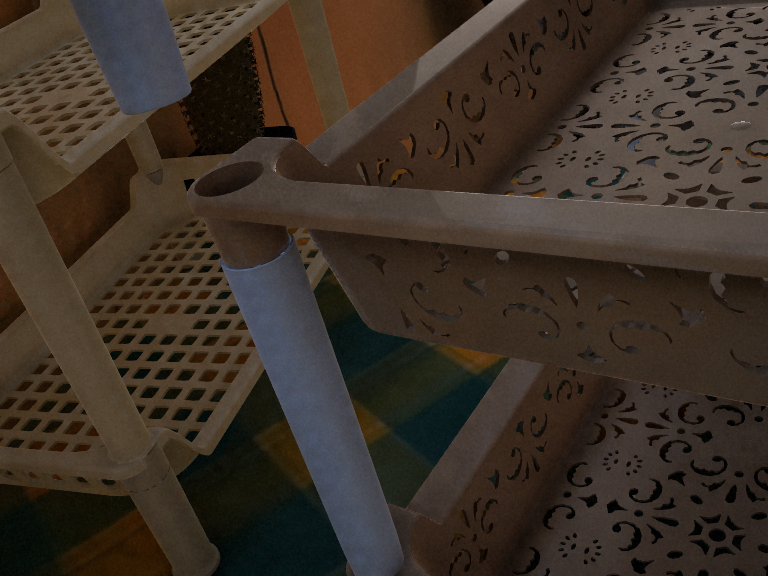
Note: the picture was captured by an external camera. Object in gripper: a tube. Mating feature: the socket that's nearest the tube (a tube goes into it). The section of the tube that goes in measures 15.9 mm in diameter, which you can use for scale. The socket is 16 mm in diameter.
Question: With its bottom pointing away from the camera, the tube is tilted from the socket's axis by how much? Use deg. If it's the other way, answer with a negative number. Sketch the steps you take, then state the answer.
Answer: If it were straight, the tube would be seen about 75° from end-on
It's seen about 80° from end-on
Its tail end leans 80 - 75 = 5° away from the camera, so its bottom points towards the camera
Answer: -5
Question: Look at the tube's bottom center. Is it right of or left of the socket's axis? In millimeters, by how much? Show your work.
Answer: Bottom at [157, 101], socket at [229, 178]
Gap along the axis ≈ 21.5 mm
Pushed straight in, it lands at [194, 192]
Its miss has a component of 37.5 px left
Scale that way ≈ 4.54 px/mm
Offset = 37.5 / 4.54 = 8.3 mm
Answer: Left, 8.3 mm
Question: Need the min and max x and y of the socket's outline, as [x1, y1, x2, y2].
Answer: [193, 161, 264, 196]
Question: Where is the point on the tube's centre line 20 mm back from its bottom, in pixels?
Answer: [119, 5]
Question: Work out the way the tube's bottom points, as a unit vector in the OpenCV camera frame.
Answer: [0.26, 0.86, 0.45]
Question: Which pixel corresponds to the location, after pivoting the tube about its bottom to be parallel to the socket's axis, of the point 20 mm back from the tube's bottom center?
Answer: [118, 6]
